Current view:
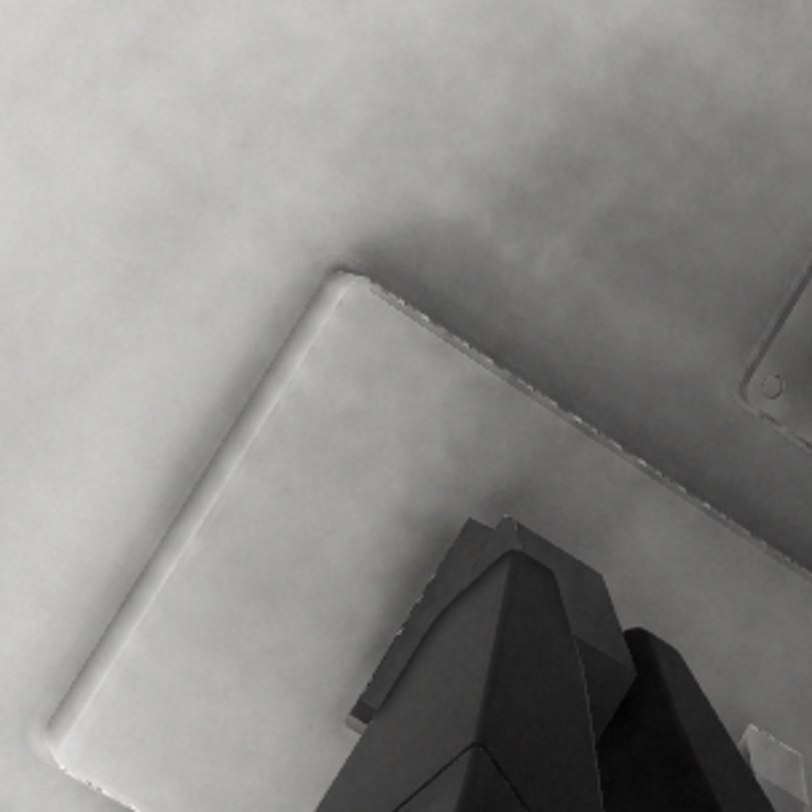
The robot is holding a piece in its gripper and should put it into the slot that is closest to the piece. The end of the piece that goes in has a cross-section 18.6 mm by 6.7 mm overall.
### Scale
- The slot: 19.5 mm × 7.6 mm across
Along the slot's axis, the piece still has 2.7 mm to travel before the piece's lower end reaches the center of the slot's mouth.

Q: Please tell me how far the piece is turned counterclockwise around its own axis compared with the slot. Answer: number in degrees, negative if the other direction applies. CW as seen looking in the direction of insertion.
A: 1

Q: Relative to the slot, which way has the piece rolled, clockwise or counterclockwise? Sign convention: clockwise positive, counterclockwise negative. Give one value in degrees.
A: -1

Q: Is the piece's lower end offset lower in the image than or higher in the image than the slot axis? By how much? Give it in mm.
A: Higher, 2.9 mm

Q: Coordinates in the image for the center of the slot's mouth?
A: (434, 649)

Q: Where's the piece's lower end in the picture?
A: (445, 625)

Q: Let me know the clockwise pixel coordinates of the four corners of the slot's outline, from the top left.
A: (457, 537), (522, 577), (411, 761), (344, 722)

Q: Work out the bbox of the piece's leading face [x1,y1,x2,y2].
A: [361, 517, 527, 732]

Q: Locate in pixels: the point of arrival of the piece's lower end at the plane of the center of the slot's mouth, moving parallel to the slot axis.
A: (434, 618)
